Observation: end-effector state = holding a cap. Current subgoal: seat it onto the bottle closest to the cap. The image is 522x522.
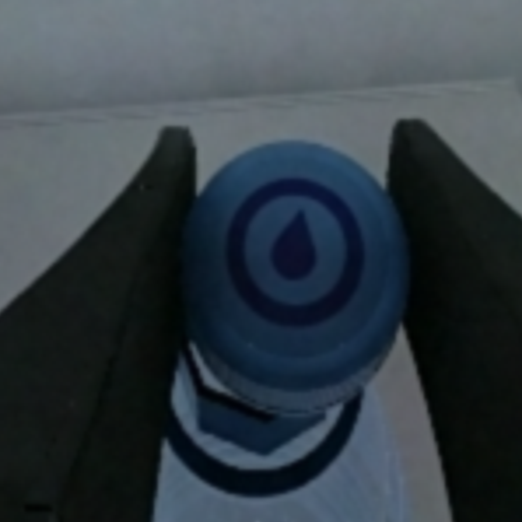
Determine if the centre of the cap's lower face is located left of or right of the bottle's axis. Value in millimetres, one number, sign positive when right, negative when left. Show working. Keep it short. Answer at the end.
Lower end at (291,280), bottle at (259,319)
Gap along the axis ≈ 6.3 mm
Pushed straight on, it lands at (290,305)
Its miss has a component of 30.0 px right
Scale that way ≈ 6.75 px/mm
Offset = 30.0 / 6.75 = 4.4 mm
Answer: 4.4
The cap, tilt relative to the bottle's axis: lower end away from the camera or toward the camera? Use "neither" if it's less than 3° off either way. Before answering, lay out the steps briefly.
Lower end at (291,280)
10 mm back along its center line: (294,256)
If it were straight, that would be at (294,238)
The difference has a component of 16.3 px toward the camera
At about 7.04 px/mm, that's 16.3 / 7.04 = 2.3 mm
Its rear end leans asin(2.3 / 10) = 13° that way, so its lower end points away from the camera
Answer: Away
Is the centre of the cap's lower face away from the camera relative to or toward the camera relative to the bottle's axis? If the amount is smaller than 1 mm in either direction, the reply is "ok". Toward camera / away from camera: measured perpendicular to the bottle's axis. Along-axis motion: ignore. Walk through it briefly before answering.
Lower end at (291,280), bottle at (259,319)
Gap along the axis ≈ 6.3 mm
Pushed straight on, it lands at (290,305)
Its miss has a component of 16.3 px away from the camera
Scale that way ≈ 7.05 px/mm
Offset = 16.3 / 7.05 = 2.3 mm
Answer: Away
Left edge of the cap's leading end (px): (184,273)
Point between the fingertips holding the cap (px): (289,189)
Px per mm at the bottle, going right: 6.8
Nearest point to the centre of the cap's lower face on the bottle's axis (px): (260,294)
